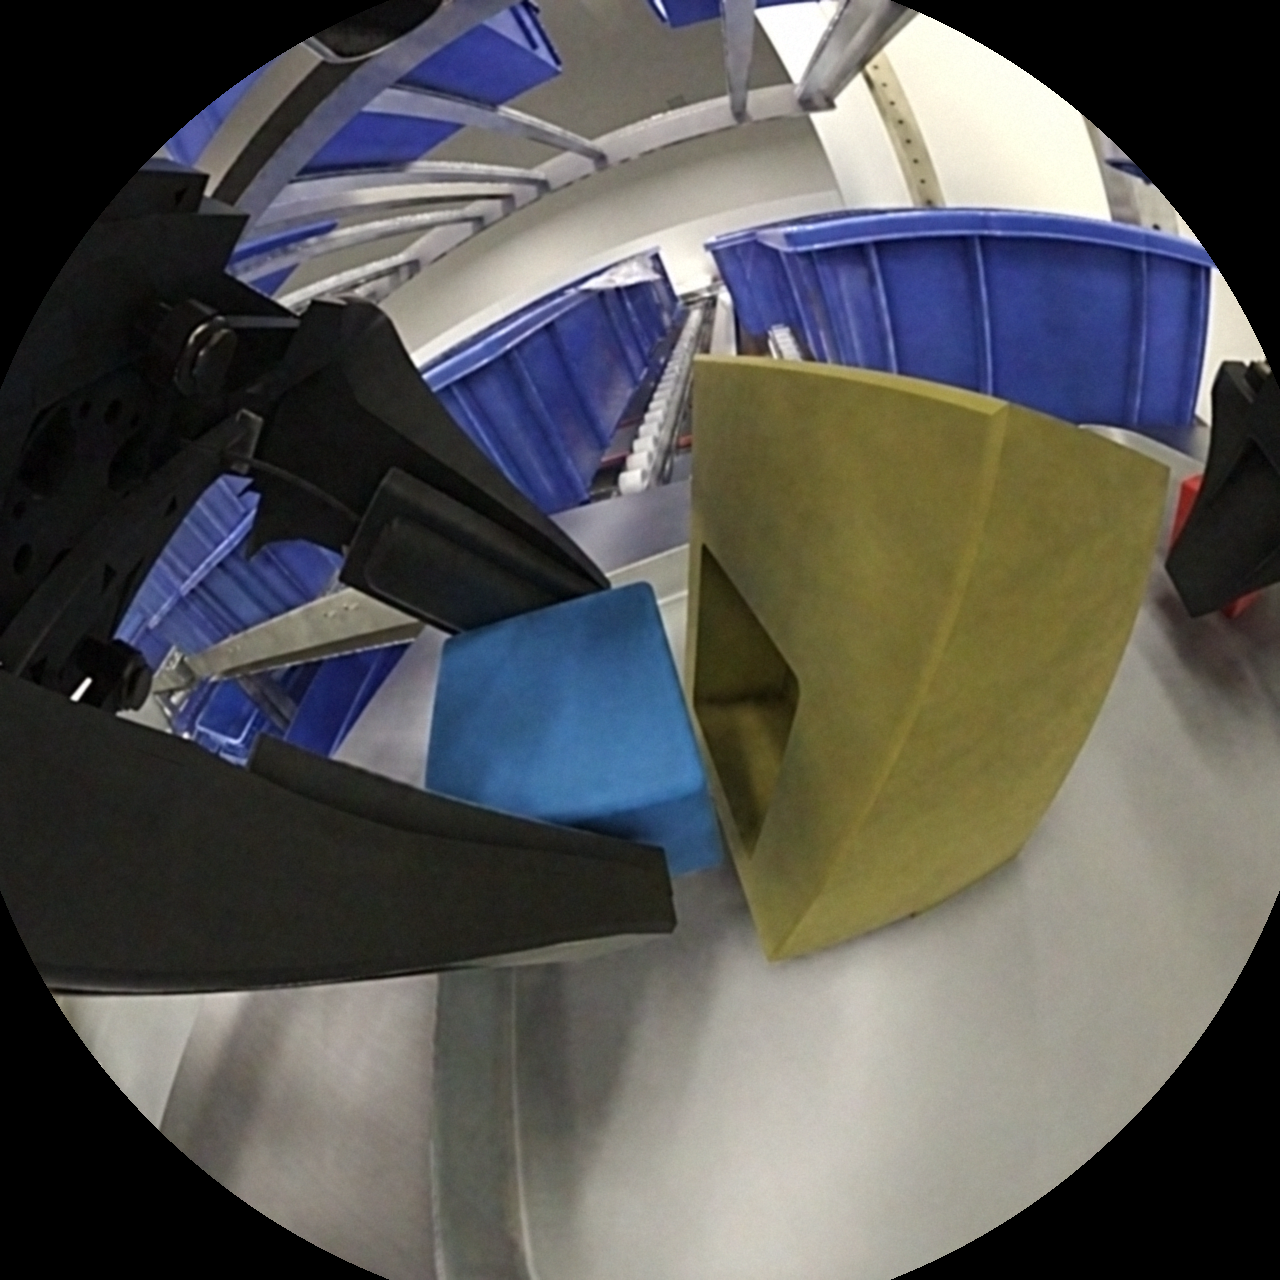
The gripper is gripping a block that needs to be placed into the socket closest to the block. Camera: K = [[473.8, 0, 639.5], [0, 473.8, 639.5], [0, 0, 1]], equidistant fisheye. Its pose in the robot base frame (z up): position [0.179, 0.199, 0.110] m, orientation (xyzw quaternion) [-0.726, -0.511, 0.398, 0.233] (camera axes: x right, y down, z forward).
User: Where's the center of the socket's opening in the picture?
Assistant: [728, 698]

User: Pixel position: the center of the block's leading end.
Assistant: [691, 728]

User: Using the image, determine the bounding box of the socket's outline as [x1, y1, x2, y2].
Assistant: [692, 539, 802, 864]

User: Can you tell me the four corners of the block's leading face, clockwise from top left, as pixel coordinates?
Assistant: [649, 574], [709, 784], [726, 864], [681, 700]

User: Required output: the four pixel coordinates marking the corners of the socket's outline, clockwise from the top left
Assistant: [701, 539], [802, 685], [749, 864], [692, 705]

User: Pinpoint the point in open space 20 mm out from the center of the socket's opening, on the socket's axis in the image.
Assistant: [611, 714]

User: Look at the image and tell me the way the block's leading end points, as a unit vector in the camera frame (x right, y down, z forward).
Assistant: [0.96, -0.26, -0.04]

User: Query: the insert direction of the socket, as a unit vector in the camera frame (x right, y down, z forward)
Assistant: [0.99, -0.11, 0.12]

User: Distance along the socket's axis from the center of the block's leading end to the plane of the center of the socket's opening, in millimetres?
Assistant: 7.6 mm

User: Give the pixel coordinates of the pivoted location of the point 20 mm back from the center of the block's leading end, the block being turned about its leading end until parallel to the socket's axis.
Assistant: [567, 744]

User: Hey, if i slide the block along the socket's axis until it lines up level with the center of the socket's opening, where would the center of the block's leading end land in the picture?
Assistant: [735, 721]

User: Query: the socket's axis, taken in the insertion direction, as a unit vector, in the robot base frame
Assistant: [0.00, 0.94, -0.33]

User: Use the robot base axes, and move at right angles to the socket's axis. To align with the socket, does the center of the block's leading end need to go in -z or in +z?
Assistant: +z

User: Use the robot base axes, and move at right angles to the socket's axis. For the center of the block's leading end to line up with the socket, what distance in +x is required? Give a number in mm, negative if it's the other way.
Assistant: -4.5

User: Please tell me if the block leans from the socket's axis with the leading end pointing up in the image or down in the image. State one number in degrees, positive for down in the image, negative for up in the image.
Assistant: -7.4

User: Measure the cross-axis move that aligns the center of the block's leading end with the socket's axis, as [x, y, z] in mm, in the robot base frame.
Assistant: [-4.5, 0.4, 1.1]

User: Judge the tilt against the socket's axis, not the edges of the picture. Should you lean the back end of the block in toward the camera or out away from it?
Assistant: toward

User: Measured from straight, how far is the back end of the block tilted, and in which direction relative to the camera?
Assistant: 10.8°, away from the camera

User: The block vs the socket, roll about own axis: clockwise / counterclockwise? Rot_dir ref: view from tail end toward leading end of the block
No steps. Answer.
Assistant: clockwise

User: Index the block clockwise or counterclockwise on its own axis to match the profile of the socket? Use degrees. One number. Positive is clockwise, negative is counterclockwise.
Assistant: -11.1

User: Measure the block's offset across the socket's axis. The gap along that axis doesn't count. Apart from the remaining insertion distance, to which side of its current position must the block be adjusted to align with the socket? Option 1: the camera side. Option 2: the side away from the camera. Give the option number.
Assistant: 2

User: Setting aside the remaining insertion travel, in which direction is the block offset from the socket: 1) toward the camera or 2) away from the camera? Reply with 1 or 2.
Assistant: 1
